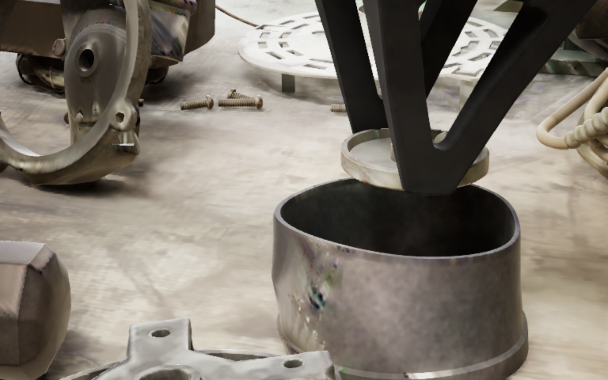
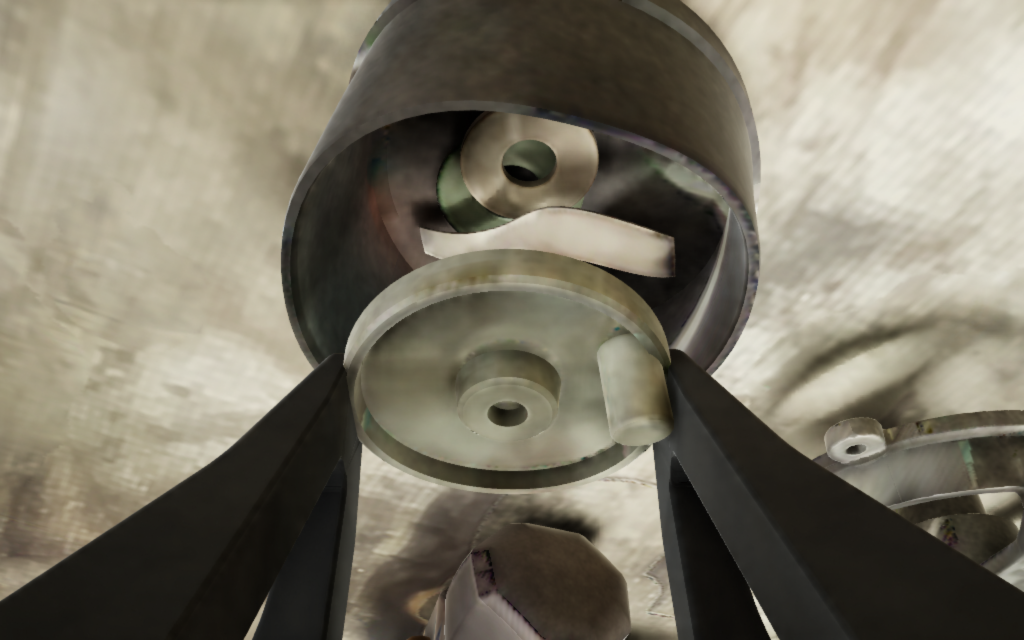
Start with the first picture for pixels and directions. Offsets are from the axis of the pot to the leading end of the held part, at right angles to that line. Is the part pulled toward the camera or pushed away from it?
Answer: pushed
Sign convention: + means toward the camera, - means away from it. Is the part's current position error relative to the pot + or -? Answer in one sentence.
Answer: The error is -.
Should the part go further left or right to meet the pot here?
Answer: left
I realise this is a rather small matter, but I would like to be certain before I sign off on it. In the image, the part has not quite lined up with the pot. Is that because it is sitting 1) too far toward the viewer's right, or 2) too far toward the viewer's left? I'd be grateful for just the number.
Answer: 1
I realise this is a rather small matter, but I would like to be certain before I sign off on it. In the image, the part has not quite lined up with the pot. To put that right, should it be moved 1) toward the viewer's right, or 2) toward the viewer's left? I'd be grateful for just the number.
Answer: 2
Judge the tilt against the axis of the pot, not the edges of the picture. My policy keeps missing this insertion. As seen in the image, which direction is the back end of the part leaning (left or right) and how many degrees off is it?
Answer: Left, 2 degrees
